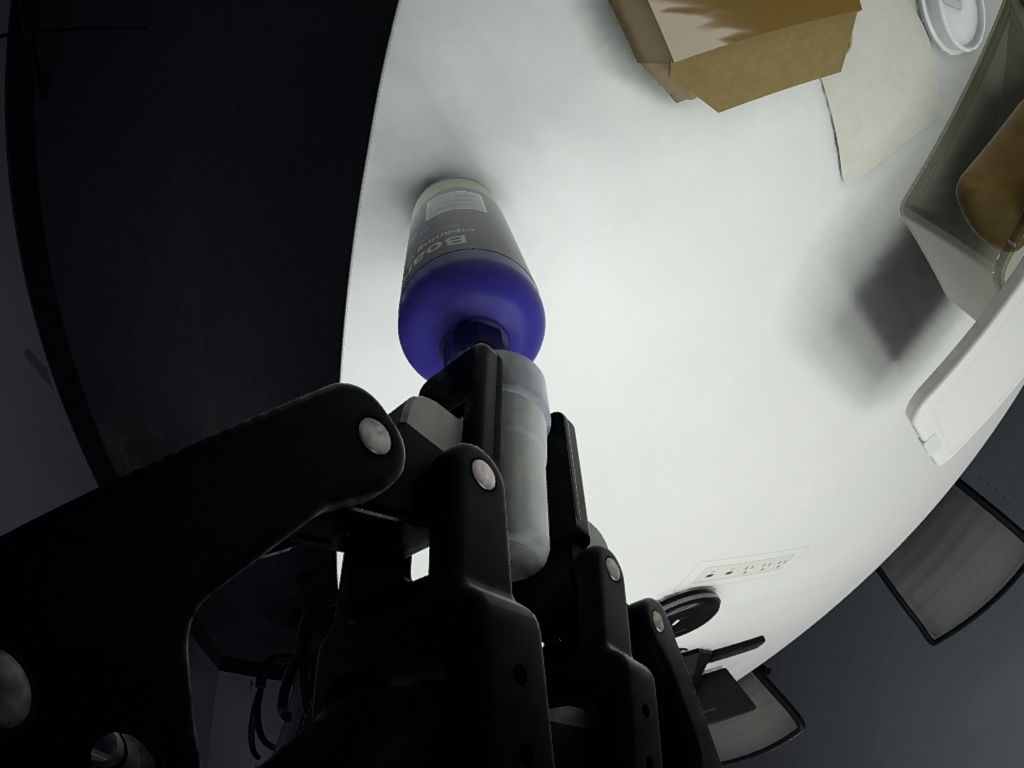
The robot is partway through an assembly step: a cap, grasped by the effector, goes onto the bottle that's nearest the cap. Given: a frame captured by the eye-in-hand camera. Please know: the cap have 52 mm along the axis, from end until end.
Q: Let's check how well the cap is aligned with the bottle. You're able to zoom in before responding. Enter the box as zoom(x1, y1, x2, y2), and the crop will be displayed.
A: zoom(370, 230, 570, 430)
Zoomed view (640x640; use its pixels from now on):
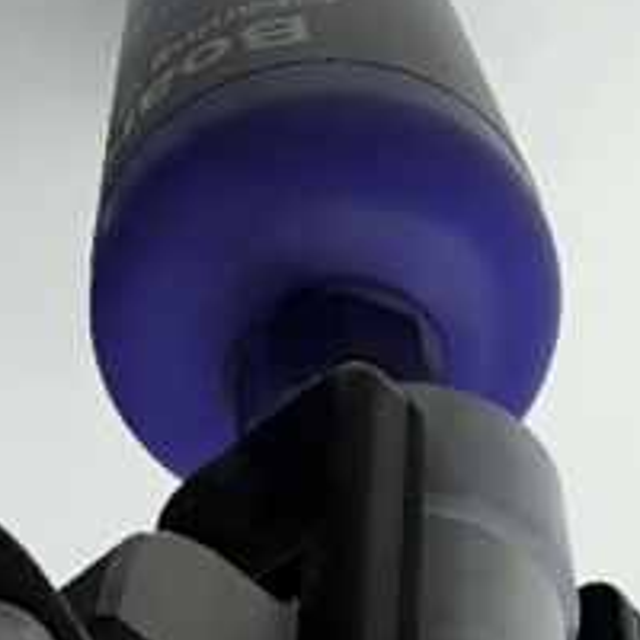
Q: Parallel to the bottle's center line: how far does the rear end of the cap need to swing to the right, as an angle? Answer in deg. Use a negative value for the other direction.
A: +7
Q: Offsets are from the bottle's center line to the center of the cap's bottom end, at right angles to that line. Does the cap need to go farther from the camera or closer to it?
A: Farther from the camera, by 3.5 mm.
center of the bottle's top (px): [348, 445]
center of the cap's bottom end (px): [409, 511]
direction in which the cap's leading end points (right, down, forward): [-0.02, -0.59, 0.80]
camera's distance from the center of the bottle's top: 13.6 cm
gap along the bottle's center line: 15.5 mm
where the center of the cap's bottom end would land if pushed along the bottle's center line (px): [388, 405]
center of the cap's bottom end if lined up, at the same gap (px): [365, 553]
